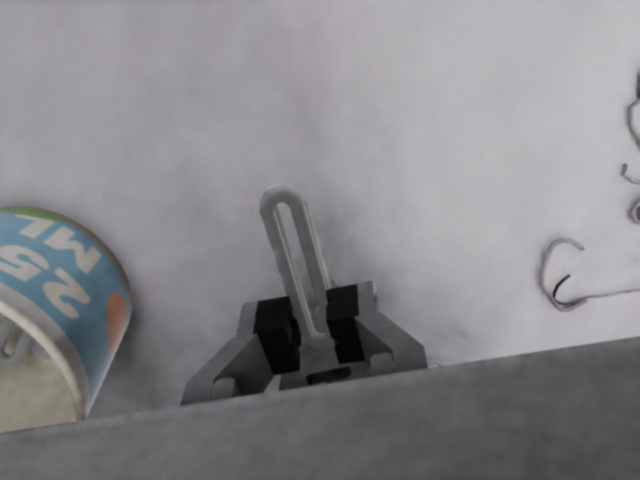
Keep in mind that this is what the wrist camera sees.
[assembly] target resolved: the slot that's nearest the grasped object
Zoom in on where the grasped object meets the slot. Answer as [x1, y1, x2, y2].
[140, 190, 380, 430]
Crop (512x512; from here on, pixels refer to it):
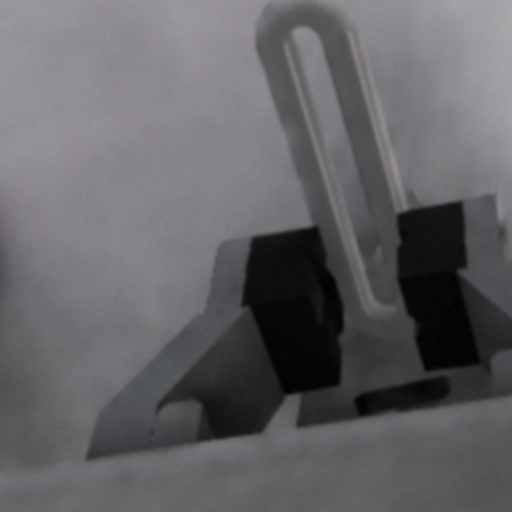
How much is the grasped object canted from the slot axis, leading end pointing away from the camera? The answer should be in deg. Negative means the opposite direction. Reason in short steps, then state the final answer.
If it were straight, the grasped object would be seen about 55° from end-on
It's seen about 50° from end-on
Its back end leans 55 - 50 = 5° towards the camera, so its leading end points away from the camera
Answer: 5
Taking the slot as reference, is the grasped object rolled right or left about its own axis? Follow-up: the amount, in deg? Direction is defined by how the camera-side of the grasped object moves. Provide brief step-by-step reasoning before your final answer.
Across its leading end, its midline runs from (369, 335) to (419, 333)
Matched to the slot, that would run from (368, 338) to (420, 330)
So it's rolled about 10° left
Answer: Left, 10 deg
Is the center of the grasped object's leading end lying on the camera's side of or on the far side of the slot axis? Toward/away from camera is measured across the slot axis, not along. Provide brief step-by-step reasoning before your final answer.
Leading end at (394, 334), slot at (401, 395)
Gap along the axis ≈ 7.9 mm
Pushed straight in, it lands at (408, 373)
Its miss has a component of 18.4 px away from the camera
Scale that way ≈ 3.96 px/mm
Offset = 18.4 / 3.96 = 4.6 mm
Answer: Far side
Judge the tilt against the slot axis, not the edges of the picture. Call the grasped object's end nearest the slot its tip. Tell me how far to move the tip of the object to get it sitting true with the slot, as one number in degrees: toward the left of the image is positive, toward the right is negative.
-3°
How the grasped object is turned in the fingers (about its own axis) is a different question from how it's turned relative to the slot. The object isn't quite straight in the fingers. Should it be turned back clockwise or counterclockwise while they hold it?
It should be turned back counterclockwise, 10 degrees.
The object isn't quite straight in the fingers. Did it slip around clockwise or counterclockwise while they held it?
It slipped around clockwise, 10 degrees.
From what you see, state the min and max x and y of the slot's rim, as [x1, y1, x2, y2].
[352, 374, 450, 417]
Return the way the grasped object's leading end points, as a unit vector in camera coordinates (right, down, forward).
[0.22, 0.84, 0.49]
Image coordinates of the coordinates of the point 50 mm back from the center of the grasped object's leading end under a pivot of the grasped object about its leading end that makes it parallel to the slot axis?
(289, 49)
